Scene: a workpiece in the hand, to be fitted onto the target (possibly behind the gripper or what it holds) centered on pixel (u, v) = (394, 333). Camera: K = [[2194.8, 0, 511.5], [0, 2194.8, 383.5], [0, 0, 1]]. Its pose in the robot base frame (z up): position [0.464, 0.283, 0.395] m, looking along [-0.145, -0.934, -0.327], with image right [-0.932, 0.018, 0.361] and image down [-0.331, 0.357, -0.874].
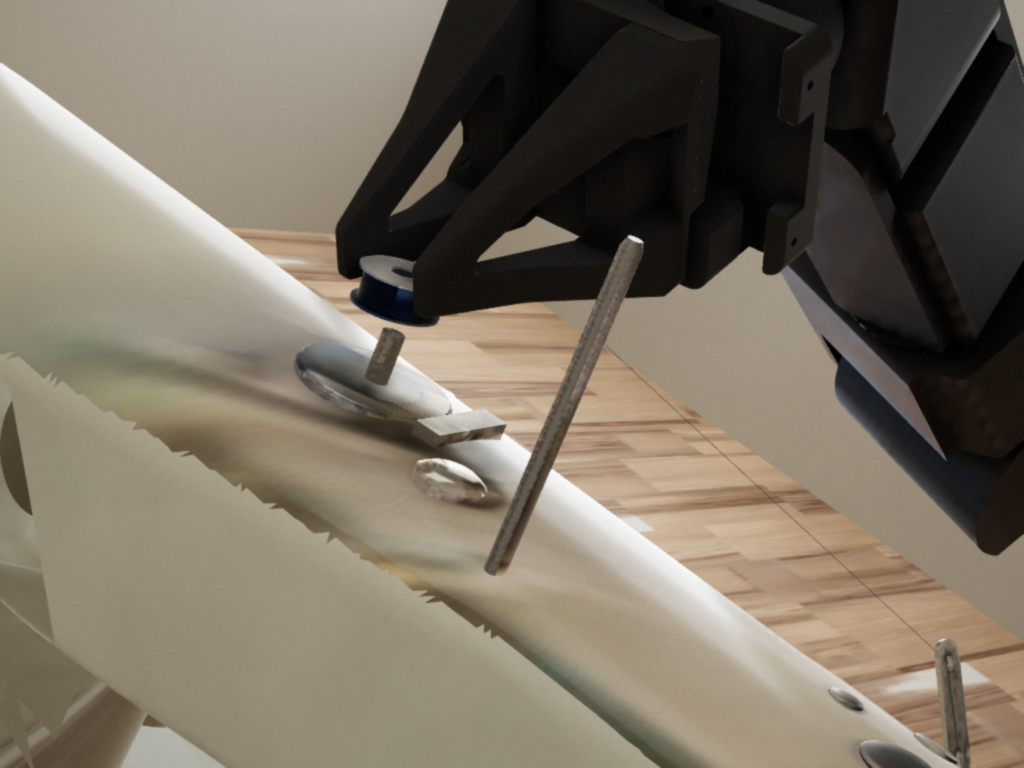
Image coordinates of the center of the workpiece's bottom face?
[394, 308]
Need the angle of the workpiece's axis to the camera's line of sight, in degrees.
73 deg
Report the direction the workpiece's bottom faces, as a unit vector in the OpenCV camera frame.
[-0.29, 0.91, 0.31]
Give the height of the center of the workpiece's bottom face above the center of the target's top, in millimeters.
5 mm
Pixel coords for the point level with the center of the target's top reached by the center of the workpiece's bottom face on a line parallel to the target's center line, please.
[386, 327]
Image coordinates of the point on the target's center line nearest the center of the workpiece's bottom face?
[401, 313]
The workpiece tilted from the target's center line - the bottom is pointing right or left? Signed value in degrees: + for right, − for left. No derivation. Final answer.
5
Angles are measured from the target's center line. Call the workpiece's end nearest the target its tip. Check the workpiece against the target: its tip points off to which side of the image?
Right
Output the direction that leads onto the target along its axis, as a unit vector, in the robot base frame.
[0.00, 0.00, -1.00]
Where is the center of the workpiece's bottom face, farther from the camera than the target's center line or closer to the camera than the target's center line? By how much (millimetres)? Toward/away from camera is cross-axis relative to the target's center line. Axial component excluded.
farther, 2 mm
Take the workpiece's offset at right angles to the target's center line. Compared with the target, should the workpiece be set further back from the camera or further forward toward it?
Further forward
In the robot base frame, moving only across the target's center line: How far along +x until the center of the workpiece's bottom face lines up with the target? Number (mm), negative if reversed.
-2
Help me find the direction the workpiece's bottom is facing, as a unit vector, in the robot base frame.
[-0.08, 0.02, -1.00]
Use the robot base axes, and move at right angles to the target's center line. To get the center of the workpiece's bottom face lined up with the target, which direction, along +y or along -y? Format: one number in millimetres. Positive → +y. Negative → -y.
2
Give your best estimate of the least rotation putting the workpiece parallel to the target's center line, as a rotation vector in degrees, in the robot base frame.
[-1, -5, 0]
